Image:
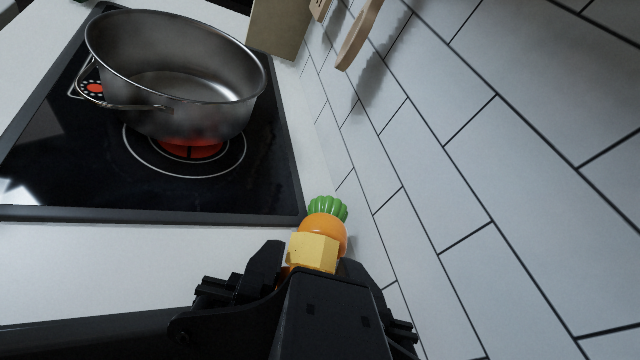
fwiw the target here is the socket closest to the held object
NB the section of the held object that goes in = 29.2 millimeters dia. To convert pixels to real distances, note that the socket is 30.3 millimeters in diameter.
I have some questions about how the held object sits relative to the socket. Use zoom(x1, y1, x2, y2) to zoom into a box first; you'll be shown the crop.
zoom(240, 170, 380, 310)
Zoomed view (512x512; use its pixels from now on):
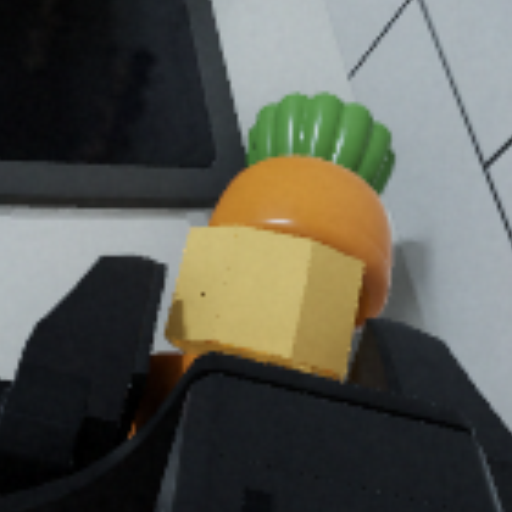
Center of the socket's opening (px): (289, 291)
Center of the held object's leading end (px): (277, 252)
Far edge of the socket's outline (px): (279, 331)
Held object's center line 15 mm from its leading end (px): (258, 343)
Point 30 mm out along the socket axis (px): (254, 446)
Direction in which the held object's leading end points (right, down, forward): [0.20, -0.89, 0.41]
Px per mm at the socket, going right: 5.3
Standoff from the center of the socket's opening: 6.2 mm
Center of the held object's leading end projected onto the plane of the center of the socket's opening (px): (284, 223)

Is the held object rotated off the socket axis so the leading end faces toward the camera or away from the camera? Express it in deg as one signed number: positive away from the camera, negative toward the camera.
-22

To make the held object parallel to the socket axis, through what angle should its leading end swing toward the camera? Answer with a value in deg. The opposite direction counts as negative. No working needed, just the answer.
-22

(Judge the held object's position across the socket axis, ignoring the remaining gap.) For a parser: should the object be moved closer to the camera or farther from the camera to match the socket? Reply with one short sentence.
It should be moved farther from the camera.

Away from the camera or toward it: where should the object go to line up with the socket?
Away from it
